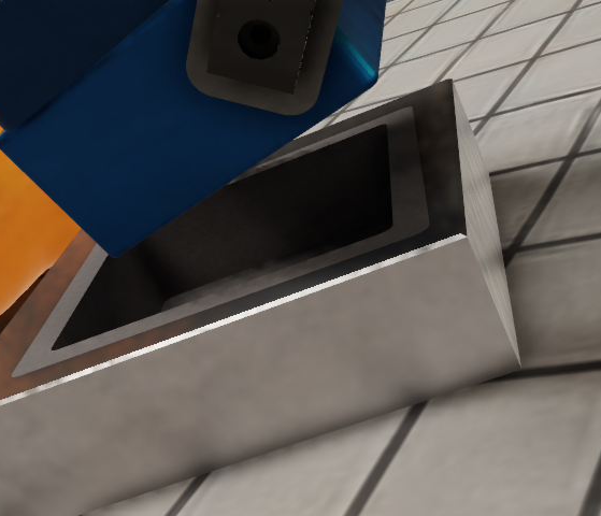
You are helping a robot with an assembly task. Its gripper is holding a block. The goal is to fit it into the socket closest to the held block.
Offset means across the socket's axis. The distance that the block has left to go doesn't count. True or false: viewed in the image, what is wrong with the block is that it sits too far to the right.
True
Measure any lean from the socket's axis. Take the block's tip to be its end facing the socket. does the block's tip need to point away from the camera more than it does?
no
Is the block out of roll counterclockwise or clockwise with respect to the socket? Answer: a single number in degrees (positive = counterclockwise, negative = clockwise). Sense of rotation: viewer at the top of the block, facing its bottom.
-8
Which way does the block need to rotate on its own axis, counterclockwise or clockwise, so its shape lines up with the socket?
counterclockwise
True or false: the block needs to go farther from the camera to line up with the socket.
False
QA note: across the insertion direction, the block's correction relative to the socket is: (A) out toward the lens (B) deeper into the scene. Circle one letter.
A
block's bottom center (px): (261, 102)
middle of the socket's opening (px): (236, 226)
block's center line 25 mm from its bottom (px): (178, 9)
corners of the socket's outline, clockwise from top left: (127, 223), (398, 117), (390, 229), (37, 359)
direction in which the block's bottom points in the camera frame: [0.63, 0.68, 0.38]
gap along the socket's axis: 21.0 mm
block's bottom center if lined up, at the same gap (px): (192, 136)
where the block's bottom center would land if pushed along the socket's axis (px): (303, 192)
